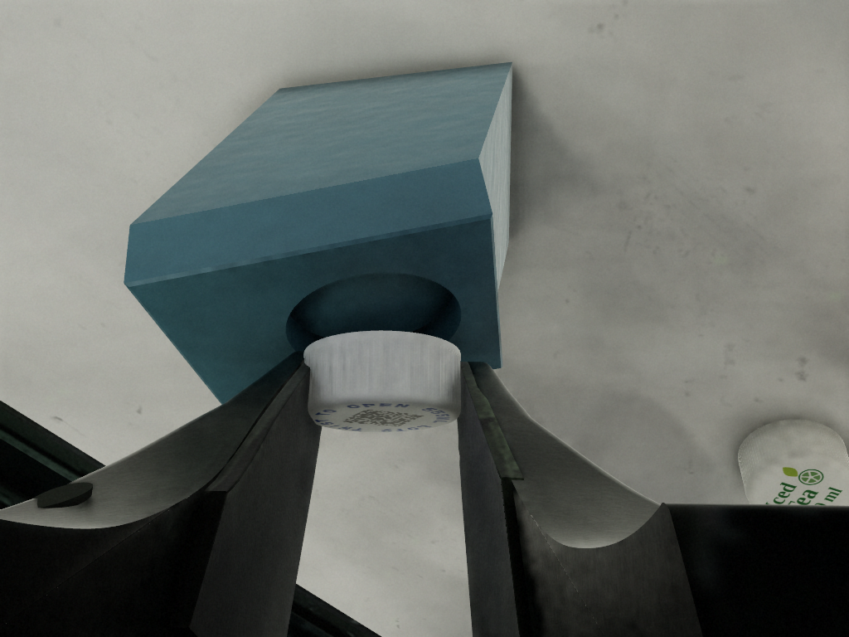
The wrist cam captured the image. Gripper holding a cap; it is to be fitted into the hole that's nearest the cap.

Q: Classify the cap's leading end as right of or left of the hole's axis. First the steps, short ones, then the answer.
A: Leading end at [382, 355], hole at [374, 326]
Gap along the axis ≈ 6.6 mm
Pushed straight in, it lands at [379, 326]
Its miss has a component of 4.3 px right
Scale that way ≈ 5.05 px/mm
Offset = 4.3 / 5.05 = 0.9 mm
Answer: Right
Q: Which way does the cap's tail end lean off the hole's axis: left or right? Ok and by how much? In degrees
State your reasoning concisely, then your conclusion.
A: Leading end at [382, 355]
10 mm back along its center line: [382, 405]
If it were straight, that would be at [388, 400]
The difference has a component of 6.7 px left
At about 5.34 px/mm, that's 6.7 / 5.34 = 1.3 mm
Its tail end leans asin(1.3 / 10) = 7° that way, so its leading end points right
Answer: Left, 7 degrees
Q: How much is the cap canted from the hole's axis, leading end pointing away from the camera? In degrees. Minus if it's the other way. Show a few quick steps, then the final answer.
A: If it were straight, the cap would be seen about 59° from end-on
It's seen about 73° from end-on
Its tail end leans 73 - 59 = 14° farther from the camera, so its leading end points closer to the camera
Answer: -14
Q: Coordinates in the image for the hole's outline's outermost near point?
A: [367, 273]
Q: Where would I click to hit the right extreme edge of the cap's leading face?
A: [460, 354]
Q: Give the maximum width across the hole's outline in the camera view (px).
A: 176 px
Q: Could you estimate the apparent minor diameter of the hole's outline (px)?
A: 96 px
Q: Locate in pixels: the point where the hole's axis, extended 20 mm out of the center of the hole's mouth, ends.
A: [385, 417]
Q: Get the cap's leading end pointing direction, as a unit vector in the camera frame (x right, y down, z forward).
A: [-0.01, -0.94, 0.34]
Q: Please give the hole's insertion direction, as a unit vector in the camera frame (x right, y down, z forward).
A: [-0.14, -0.83, 0.55]
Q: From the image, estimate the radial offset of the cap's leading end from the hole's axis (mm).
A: 0.9 mm
